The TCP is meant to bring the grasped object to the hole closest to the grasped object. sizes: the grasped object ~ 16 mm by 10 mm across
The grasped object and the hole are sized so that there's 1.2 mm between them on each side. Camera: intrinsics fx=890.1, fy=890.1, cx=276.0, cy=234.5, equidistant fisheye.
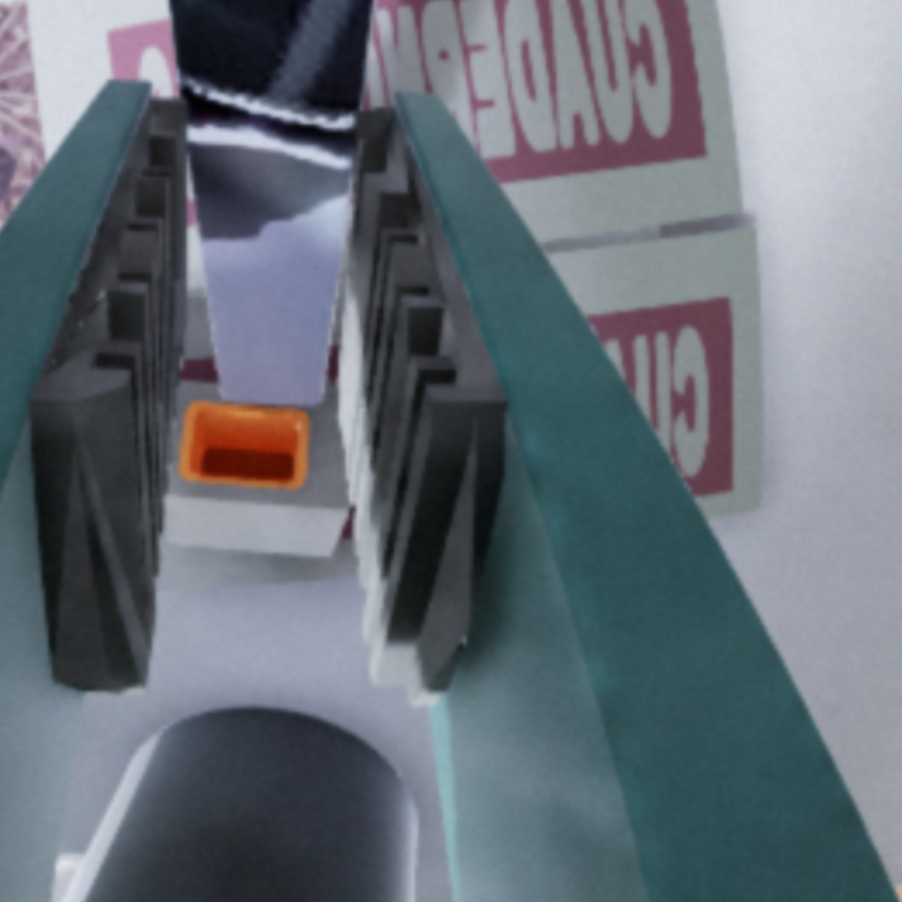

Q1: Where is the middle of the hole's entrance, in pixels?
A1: (244, 444)
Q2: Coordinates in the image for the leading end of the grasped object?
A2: (272, 377)
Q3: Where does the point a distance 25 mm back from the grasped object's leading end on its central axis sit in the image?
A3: (272, 308)
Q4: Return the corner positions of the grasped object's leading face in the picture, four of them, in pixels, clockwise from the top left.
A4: (224, 346), (323, 350), (321, 408), (220, 404)
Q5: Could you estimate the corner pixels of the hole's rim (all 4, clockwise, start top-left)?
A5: (195, 407), (299, 415), (295, 483), (188, 474)
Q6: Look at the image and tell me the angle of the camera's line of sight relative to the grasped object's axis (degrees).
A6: 22
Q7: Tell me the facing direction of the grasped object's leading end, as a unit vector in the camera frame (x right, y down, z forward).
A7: [0.00, 0.51, 0.86]
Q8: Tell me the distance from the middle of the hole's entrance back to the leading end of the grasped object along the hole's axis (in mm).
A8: 16.1
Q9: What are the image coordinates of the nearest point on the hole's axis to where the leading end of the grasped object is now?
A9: (242, 413)
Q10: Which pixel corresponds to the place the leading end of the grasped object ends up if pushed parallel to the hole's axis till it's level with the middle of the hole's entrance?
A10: (271, 411)
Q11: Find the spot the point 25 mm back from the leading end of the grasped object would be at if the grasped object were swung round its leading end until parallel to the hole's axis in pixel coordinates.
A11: (274, 307)
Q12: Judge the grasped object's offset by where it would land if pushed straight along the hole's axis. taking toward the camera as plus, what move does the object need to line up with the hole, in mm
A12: +6.2 mm
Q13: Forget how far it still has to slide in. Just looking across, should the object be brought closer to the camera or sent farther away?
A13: closer
